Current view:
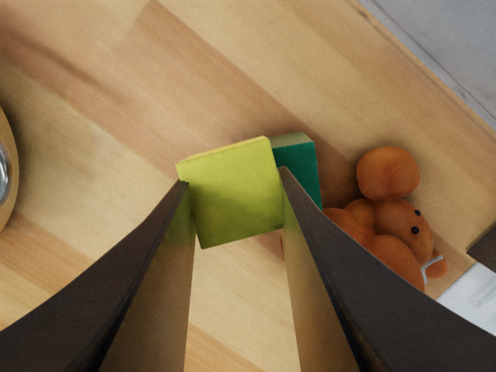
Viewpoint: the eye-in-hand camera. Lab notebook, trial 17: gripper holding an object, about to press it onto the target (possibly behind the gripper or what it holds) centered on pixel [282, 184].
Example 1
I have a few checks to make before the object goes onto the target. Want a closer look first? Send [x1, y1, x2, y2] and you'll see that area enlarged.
[80, 30, 360, 310]
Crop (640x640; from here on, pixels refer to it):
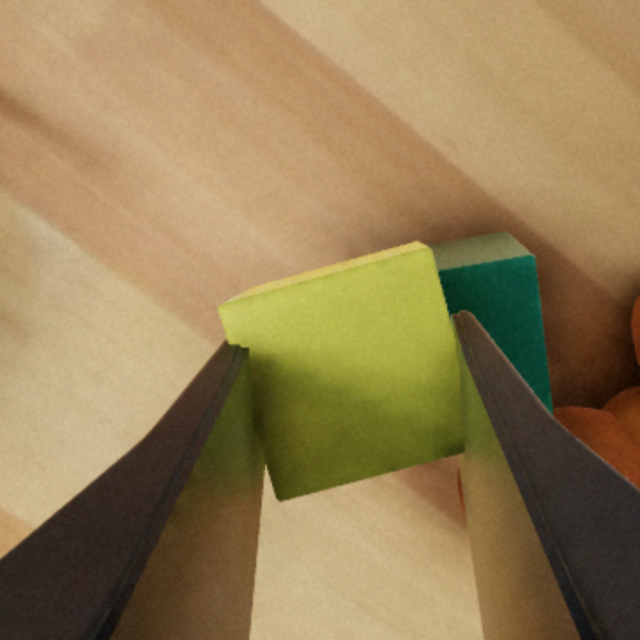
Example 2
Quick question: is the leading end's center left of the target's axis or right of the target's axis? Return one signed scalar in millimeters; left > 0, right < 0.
17.3
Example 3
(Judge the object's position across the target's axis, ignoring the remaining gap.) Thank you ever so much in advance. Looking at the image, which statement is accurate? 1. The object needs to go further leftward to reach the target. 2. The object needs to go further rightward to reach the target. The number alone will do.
2
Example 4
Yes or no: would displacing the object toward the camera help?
No
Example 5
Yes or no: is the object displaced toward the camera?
Yes
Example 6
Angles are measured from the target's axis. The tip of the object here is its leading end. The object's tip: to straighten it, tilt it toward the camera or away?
Toward, by 7°.
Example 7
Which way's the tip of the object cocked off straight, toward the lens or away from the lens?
Away
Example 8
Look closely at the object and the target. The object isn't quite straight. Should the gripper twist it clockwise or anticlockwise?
clockwise
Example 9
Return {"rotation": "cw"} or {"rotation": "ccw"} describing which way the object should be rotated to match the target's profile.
{"rotation": "cw"}
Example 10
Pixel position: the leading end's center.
(357, 345)
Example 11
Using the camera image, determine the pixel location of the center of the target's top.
(461, 352)
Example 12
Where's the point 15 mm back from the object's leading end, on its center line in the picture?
(355, 360)
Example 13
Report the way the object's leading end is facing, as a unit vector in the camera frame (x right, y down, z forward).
[0.00, -0.16, 0.99]
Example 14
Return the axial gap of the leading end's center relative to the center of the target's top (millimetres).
3.1 mm
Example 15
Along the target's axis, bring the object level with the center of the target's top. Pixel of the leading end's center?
(358, 340)
